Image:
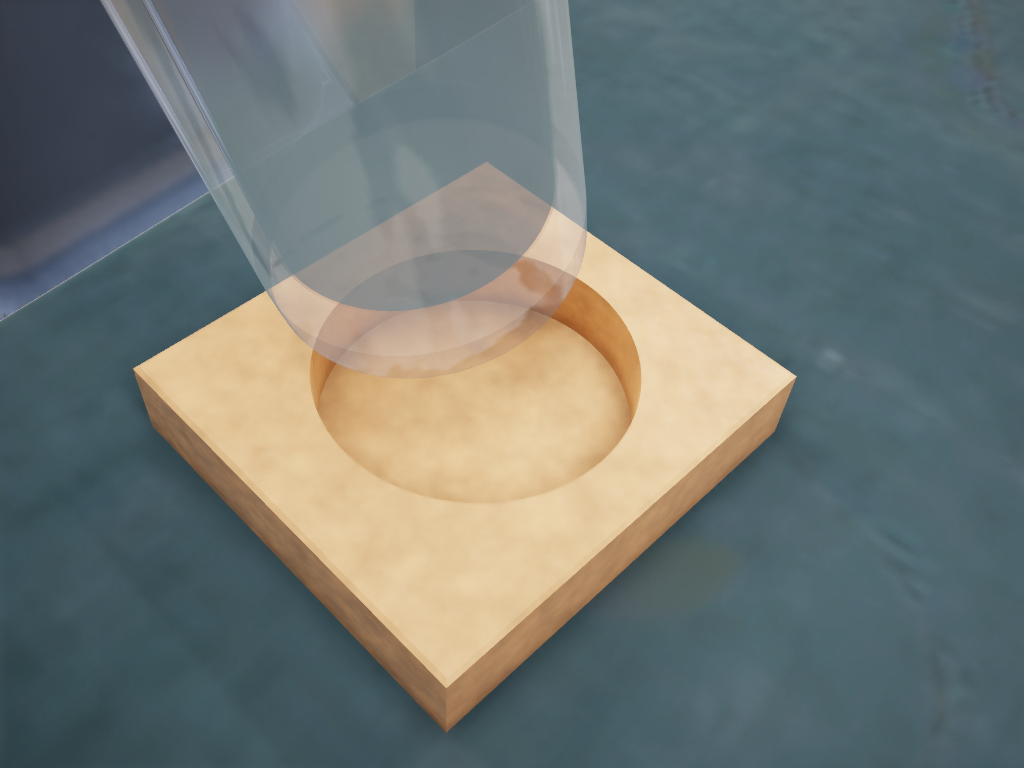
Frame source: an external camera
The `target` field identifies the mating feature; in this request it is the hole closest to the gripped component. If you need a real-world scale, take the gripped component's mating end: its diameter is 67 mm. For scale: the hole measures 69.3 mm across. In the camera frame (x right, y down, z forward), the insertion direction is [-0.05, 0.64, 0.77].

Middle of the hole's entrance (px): [477, 364]
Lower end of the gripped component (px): [426, 240]
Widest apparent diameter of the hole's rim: 331 px
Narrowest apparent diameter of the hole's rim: 252 px
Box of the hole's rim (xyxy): [310, 250, 641, 502]
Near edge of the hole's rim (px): [478, 503]
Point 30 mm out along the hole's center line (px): [481, 260]
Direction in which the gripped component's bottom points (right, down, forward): [0.12, 0.49, 0.87]
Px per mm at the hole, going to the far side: 3.6
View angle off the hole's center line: 41°
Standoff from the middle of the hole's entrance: 19 mm
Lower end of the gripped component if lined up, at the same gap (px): [479, 301]
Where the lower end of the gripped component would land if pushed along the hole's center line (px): [427, 303]
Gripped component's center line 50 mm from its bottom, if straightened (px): [423, 22]

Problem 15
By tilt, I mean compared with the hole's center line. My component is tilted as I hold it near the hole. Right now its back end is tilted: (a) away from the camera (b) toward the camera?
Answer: b

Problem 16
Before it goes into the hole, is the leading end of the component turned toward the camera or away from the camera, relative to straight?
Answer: away

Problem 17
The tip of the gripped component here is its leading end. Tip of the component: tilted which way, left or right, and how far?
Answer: 10° to the right

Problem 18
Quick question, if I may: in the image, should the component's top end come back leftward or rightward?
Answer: It should come back 10° rightward.

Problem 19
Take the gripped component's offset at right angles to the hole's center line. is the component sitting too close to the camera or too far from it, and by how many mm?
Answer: too far from the camera, 17 mm

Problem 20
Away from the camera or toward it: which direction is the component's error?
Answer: Away from the camera.
